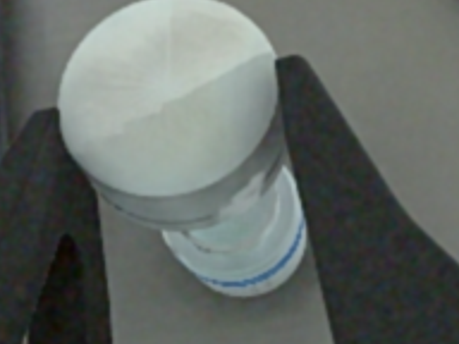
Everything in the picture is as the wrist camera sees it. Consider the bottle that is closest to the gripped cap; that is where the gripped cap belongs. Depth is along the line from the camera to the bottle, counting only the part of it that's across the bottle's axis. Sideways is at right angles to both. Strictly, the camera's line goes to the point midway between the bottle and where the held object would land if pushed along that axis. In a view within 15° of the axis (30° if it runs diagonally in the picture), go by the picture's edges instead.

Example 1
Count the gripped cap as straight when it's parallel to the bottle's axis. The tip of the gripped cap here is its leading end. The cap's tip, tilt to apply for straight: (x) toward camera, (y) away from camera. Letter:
y

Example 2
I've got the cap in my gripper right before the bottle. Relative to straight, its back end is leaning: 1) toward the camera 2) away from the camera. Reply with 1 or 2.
2

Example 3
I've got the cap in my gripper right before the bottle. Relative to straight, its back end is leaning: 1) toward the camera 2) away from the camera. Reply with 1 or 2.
2

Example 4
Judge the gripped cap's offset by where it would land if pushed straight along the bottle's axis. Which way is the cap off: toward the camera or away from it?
Toward the camera, 6.2 mm.
